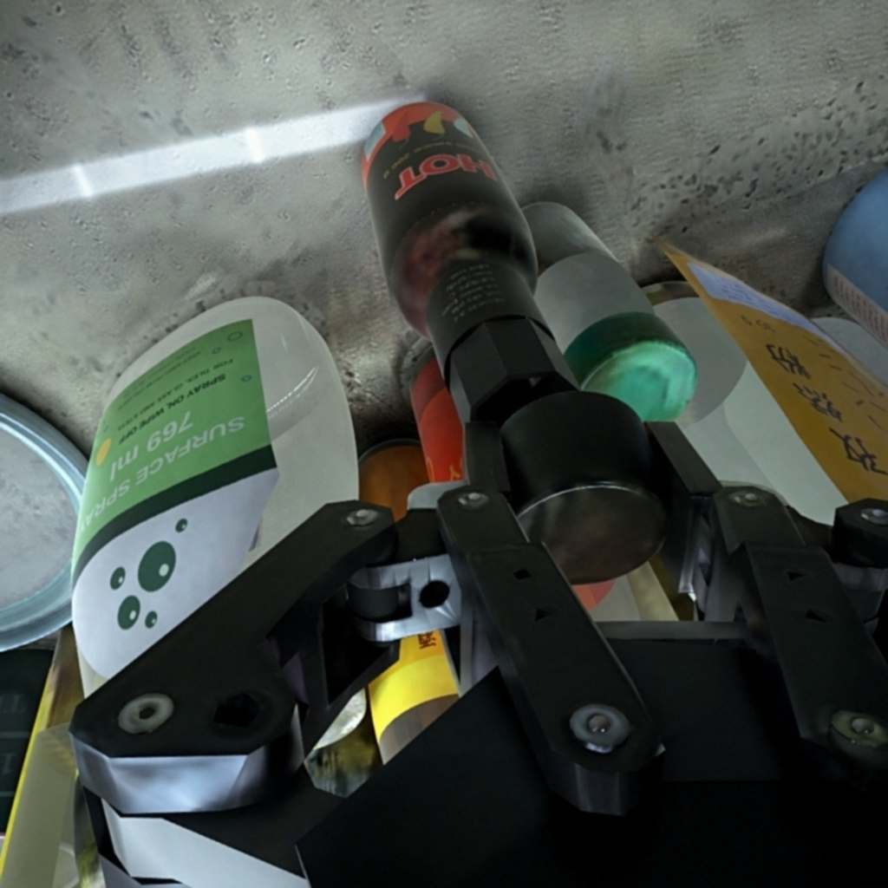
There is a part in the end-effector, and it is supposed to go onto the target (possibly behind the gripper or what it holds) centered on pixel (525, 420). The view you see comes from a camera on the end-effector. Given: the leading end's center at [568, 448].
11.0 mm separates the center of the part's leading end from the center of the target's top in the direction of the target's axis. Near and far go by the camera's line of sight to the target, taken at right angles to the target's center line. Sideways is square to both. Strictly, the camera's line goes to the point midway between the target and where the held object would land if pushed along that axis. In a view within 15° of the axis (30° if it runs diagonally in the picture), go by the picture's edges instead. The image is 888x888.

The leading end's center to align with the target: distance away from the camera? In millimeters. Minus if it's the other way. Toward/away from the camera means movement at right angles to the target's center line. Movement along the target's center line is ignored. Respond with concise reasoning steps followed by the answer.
Leading end at [568, 448], target at [525, 420]
Gap along the axis ≈ 11.0 mm
Pushed straight on, it lands at [553, 417]
Its miss has a component of 9.3 px further from the camera
Scale that way ≈ 3.12 px/mm
Offset = 9.3 / 3.12 = 3.0 mm
Answer: -3.0

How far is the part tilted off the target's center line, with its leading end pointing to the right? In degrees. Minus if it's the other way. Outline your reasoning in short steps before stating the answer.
Leading end at [568, 448]
20 mm back along its center line: [582, 517]
If it were straight, that would be at [599, 513]
The difference has a component of 17.2 px to the left
At about 4.97 px/mm, that's 17.2 / 4.97 = 3.5 mm
Its back end leans asin(3.5 / 20) = 10° that way, so its leading end points to the right
Answer: 10
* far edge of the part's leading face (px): [588, 495]
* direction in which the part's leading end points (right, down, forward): [-0.03, -0.70, 0.72]
